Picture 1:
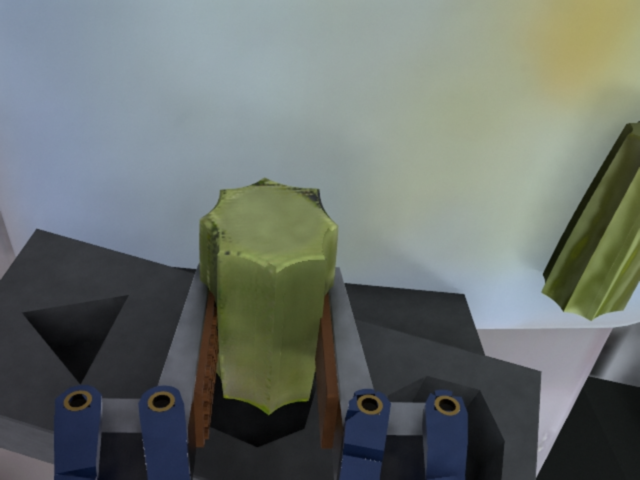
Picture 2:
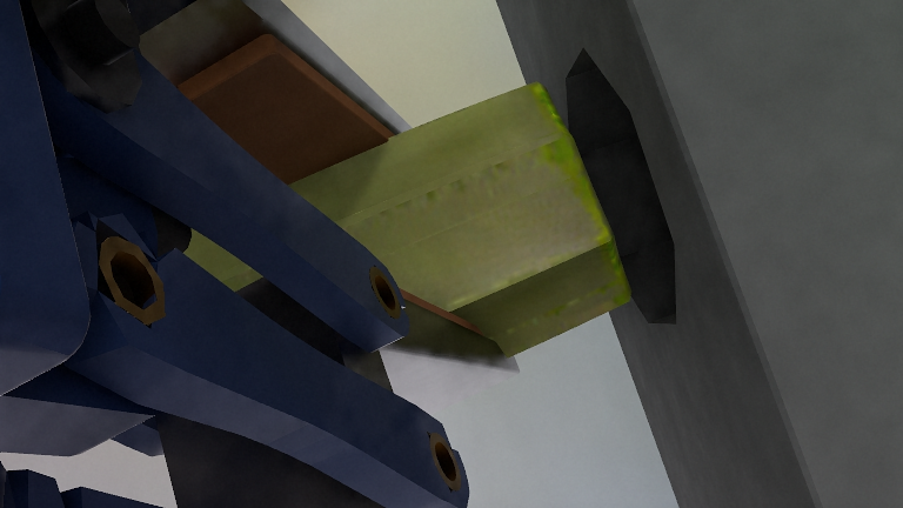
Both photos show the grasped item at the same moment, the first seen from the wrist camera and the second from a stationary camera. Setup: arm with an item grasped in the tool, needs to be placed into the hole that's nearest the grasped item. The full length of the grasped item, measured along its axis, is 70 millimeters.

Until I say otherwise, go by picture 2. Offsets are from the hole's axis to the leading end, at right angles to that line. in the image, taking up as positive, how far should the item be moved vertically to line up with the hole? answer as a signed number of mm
-1.6 mm
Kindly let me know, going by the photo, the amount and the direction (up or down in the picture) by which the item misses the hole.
Up, 1.6 mm
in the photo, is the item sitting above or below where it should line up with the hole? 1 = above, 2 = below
1
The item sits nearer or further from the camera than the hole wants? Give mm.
Further, 5.2 mm.
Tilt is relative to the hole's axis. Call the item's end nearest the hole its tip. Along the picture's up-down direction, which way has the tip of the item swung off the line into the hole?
Upward
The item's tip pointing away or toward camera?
toward
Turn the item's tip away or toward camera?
away
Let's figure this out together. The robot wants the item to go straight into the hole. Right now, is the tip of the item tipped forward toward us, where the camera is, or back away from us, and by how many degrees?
Forward toward us, 8 degrees.
